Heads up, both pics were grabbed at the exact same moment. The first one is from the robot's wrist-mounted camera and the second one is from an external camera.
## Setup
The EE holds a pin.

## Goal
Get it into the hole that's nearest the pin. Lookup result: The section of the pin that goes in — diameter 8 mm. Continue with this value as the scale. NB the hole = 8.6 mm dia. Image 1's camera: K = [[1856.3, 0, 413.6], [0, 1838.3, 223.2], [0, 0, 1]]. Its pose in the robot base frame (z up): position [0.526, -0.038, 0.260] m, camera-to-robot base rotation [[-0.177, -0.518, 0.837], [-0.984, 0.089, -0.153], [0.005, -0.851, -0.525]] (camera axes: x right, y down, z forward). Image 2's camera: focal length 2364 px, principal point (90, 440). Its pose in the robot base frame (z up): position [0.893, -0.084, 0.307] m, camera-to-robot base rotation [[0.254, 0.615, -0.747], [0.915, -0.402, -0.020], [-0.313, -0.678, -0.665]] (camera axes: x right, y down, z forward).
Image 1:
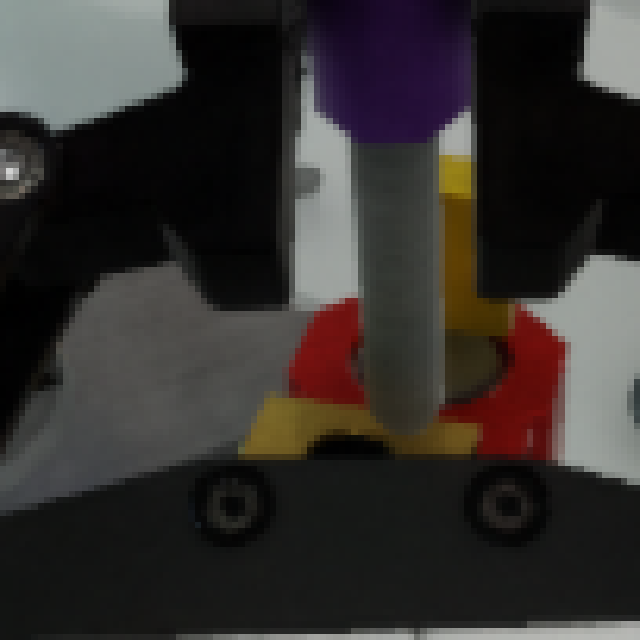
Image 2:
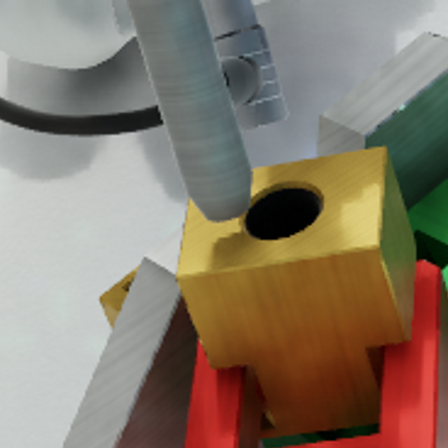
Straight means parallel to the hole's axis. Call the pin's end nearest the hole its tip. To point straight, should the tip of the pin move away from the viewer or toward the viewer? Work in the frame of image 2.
away
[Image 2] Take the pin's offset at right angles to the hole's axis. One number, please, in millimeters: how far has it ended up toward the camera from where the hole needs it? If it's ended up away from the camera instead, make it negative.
+2 mm
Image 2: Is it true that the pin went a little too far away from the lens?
No
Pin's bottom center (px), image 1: (405, 417)
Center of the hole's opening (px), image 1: (352, 459)
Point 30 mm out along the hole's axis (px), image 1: (348, 219)
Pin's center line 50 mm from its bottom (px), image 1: (393, 104)
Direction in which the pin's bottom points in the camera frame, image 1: [0.02, 0.62, 0.79]
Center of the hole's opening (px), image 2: (281, 210)
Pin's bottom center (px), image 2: (229, 214)
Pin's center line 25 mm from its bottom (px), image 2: (165, 6)
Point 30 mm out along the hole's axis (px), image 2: (209, 2)
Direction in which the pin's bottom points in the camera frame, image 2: [0.30, 0.88, 0.37]
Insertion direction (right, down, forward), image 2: [0.31, 0.68, 0.66]
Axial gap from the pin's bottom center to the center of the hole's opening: 0.004 m
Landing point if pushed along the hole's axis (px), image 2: (237, 238)
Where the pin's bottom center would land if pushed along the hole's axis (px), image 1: (405, 445)
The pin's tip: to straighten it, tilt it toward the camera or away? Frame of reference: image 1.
Toward, by 20°.
